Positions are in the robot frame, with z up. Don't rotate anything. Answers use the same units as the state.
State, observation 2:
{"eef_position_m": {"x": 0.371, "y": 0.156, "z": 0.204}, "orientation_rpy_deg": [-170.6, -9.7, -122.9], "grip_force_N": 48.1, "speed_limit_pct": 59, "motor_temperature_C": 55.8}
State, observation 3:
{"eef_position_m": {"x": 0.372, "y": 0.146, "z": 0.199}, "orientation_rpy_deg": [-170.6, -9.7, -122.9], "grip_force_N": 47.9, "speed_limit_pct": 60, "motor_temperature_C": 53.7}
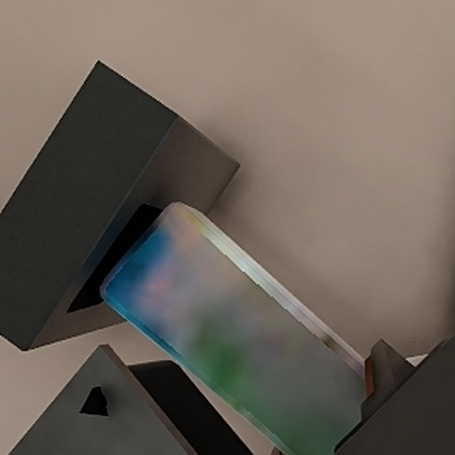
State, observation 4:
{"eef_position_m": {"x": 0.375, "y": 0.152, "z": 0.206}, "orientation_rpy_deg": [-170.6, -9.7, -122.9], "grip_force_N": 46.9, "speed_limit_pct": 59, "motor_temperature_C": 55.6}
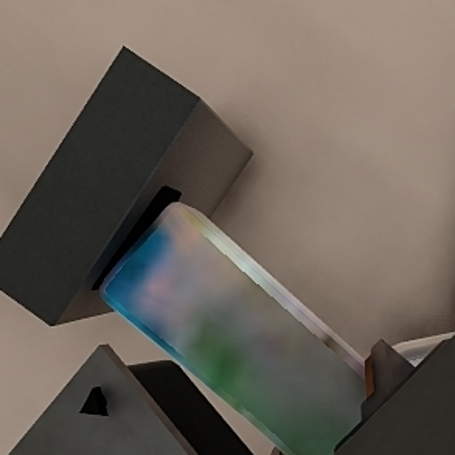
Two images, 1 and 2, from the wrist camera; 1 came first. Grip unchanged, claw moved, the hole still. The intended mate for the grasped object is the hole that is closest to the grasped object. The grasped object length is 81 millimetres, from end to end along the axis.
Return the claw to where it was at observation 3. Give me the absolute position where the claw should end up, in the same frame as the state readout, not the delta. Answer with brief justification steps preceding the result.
Now at {"x": 0.375, "y": 0.152, "z": 0.206}
Move by {"x": -0.003, "y": -0.006, "z": -0.007}
x: 0.375 - 0.003 = 0.372
y: 0.152 - 0.006 = 0.146
z: 0.206 - 0.007 = 0.199
Answer: {"x": 0.372, "y": 0.146, "z": 0.199}
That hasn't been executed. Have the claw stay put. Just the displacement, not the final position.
{"x": 0.000, "y": 0.000, "z": 0.000}
